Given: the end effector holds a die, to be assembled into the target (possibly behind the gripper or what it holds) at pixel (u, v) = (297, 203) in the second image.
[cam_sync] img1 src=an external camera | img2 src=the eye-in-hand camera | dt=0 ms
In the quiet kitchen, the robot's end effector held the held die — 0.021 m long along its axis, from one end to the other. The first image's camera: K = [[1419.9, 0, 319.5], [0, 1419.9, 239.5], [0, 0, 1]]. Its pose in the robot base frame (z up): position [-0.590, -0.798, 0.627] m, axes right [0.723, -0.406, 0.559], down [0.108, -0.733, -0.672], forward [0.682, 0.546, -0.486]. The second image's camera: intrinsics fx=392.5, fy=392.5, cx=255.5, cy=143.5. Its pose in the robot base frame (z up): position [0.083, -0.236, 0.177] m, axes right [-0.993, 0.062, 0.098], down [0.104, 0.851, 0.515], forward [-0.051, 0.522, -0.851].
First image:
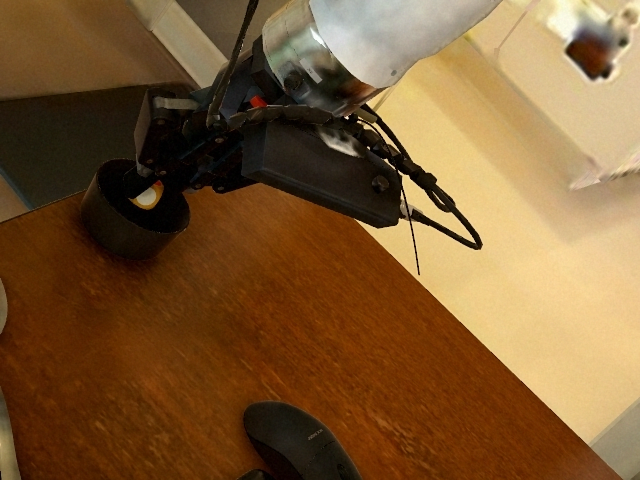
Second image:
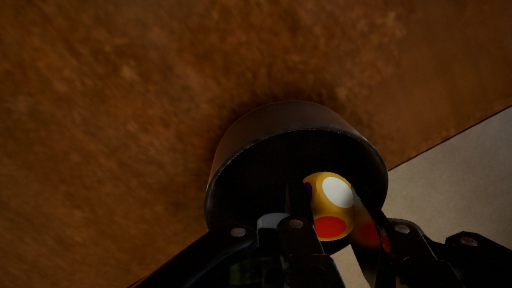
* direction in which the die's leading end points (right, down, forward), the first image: [-0.56, 0.78, 0.27]
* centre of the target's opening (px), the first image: (143, 196)
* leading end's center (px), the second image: (322, 186)
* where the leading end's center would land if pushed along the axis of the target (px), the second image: (321, 183)
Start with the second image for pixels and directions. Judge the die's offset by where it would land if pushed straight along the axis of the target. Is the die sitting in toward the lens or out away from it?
in
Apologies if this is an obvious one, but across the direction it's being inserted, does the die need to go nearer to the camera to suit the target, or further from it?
further
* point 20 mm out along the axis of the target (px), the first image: (156, 178)
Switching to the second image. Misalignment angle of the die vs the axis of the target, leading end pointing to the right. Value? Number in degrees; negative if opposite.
10
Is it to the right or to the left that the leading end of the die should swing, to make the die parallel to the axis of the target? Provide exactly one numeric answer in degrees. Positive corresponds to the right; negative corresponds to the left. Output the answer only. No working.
-10
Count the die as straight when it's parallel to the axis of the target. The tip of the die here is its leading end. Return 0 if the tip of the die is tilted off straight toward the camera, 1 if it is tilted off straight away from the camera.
0
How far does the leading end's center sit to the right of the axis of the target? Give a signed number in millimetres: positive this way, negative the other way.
13
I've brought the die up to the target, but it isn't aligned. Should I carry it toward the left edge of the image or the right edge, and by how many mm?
The left edge, 13 mm
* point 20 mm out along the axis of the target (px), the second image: (306, 235)
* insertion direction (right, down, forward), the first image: [-0.56, 0.67, 0.49]
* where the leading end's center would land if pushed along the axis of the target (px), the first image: (136, 204)
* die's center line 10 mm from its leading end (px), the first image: (144, 191)
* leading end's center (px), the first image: (137, 201)
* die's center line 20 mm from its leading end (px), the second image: (327, 224)
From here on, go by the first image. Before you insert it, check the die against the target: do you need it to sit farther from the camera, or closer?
Farther
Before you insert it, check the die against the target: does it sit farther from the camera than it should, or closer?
Closer
